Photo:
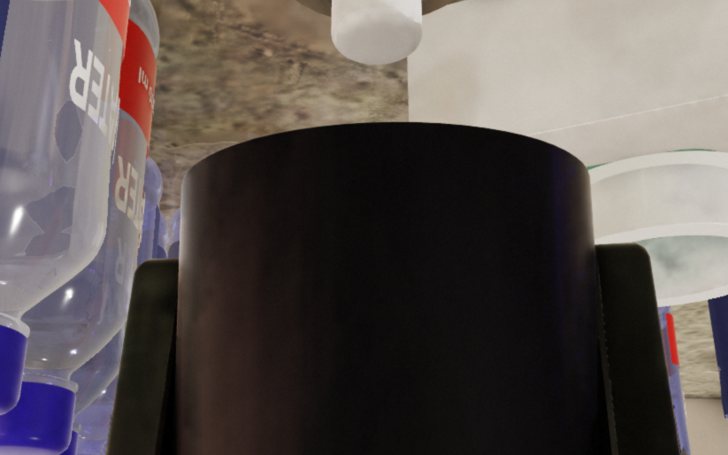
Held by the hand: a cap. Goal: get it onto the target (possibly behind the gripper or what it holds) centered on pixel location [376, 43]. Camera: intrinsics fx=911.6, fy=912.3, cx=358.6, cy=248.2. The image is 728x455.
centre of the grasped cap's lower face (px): (384, 192)
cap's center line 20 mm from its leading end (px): (387, 347)
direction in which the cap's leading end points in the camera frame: [-0.01, -0.97, 0.23]
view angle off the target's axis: 55.4°
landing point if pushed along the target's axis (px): (383, 66)
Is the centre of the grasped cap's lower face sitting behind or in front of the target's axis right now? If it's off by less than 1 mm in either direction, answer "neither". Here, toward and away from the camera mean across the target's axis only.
behind
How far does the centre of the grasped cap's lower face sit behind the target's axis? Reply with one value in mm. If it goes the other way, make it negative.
5.3
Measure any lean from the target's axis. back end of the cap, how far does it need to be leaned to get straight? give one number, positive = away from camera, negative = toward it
-8.7°
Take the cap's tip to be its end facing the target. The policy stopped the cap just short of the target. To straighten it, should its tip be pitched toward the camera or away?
Its tip should be pitched away from the camera.
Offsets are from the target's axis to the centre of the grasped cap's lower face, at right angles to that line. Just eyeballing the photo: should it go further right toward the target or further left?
It should go further left.
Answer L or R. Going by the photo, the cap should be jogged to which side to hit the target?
L
